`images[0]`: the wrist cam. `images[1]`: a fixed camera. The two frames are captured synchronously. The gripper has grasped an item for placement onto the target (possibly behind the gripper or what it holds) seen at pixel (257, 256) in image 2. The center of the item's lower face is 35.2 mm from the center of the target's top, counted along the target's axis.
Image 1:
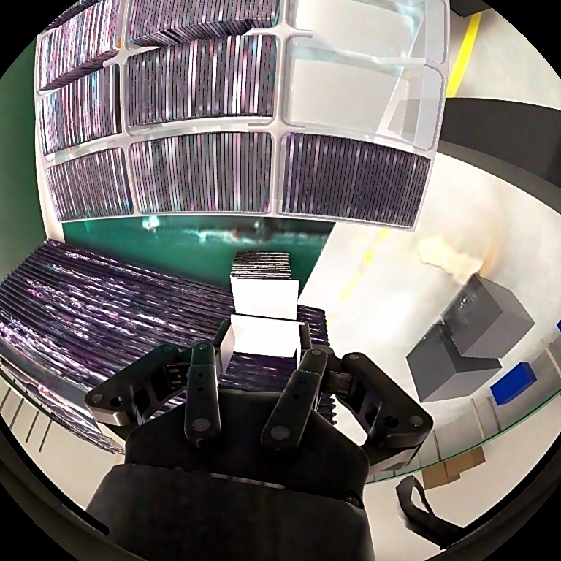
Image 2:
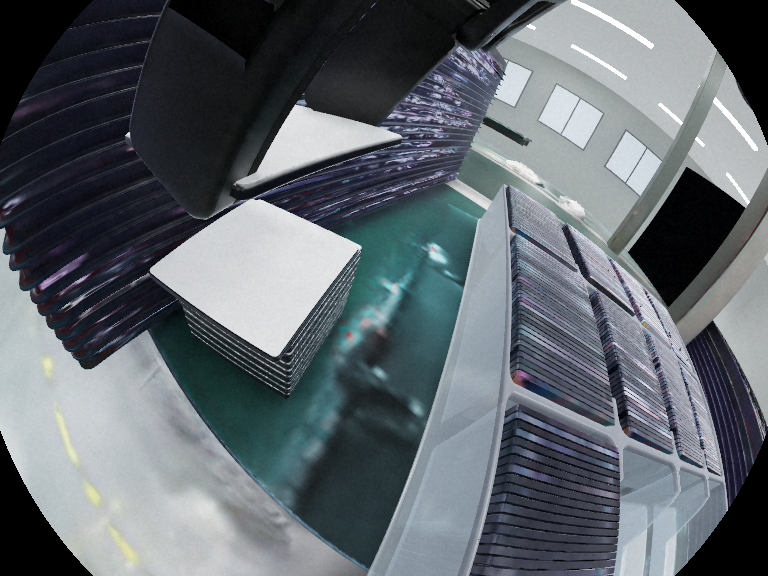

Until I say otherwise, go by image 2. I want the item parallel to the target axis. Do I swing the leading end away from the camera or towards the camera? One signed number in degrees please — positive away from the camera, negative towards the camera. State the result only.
2

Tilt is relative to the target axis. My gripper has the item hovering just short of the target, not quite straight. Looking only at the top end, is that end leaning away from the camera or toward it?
Away from the camera.

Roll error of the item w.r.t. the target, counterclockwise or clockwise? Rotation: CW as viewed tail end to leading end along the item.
clockwise

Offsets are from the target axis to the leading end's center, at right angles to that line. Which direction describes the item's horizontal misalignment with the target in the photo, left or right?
Left

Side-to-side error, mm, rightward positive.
-1.0 mm
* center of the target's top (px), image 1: (268, 301)
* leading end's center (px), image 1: (265, 336)
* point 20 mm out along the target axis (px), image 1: (266, 319)
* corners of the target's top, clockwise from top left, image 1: (235, 278), (299, 280), (296, 321), (241, 319)
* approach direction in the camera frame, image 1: [0.03, -0.61, 0.79]
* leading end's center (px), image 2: (263, 132)
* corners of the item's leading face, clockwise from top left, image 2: (124, 143), (272, 107), (402, 144), (243, 204)
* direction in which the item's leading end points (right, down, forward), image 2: [-0.25, 0.70, 0.67]
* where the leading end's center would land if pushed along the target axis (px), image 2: (254, 255)
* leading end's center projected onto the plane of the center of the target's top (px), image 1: (268, 302)

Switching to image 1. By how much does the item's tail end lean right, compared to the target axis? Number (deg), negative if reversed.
1

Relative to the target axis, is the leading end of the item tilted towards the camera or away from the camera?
towards

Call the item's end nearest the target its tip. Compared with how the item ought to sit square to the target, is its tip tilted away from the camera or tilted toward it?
Toward it
